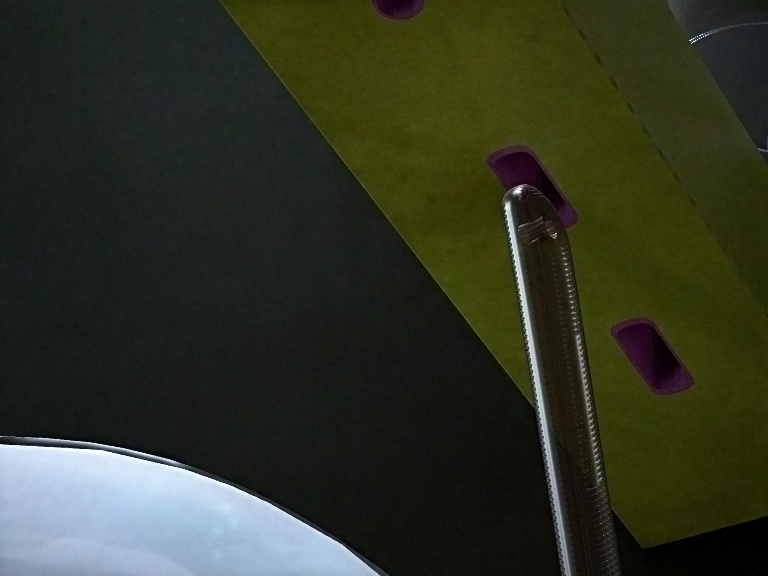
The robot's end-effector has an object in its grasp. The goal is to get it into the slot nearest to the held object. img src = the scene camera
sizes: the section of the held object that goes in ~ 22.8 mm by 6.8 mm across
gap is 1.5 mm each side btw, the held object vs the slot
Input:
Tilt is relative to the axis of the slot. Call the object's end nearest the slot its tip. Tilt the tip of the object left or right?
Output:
Right
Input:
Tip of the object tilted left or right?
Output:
Left
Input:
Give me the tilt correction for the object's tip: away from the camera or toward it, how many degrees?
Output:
Away from the camera, 6°
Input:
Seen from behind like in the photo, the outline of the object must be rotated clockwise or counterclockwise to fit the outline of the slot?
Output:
clockwise
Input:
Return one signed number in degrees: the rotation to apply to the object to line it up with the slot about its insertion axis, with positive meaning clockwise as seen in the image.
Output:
4
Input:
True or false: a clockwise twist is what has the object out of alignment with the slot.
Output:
False
